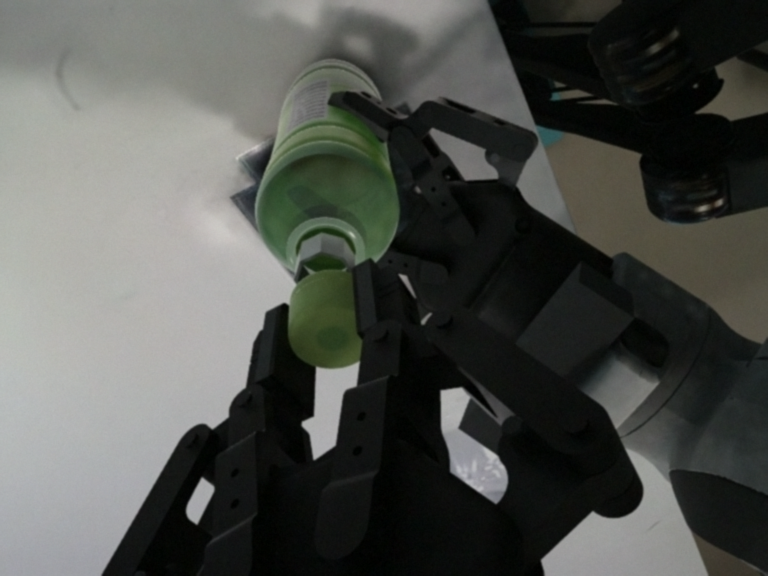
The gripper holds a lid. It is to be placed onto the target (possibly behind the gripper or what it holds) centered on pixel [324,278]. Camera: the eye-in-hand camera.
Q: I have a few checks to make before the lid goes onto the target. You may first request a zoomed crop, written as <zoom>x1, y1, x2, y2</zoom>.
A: <zoom>270, 140, 480, 350</zoom>
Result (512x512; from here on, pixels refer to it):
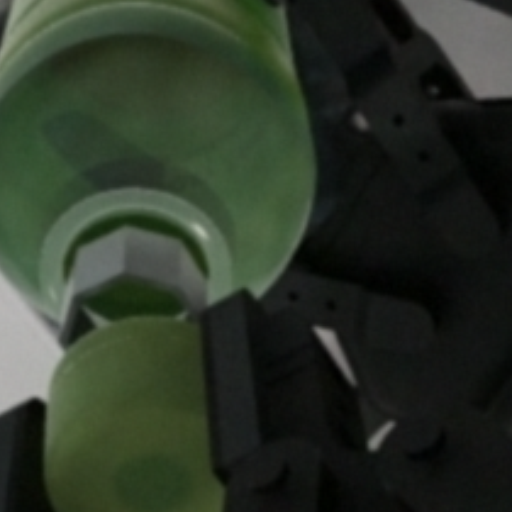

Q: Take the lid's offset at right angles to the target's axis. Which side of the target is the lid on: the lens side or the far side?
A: the lens side

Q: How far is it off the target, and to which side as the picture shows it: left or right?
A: 3.2 mm to the right

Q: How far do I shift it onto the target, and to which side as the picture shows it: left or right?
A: 3.2 mm to the left

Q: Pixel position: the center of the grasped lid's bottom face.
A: (151, 401)

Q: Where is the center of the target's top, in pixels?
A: (133, 336)

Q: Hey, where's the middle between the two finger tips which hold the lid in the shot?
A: (155, 424)

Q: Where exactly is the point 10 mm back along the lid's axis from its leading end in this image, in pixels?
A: (152, 446)

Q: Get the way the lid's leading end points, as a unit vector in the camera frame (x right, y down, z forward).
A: [-0.08, -0.59, 0.80]

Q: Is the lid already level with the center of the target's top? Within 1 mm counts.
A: no

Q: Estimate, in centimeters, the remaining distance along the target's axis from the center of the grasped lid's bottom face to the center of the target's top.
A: 2.72 cm

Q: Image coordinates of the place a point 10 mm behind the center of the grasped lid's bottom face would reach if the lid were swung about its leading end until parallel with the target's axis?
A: (150, 444)

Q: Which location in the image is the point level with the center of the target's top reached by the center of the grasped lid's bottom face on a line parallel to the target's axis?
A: (154, 298)

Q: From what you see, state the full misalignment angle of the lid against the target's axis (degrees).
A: 2
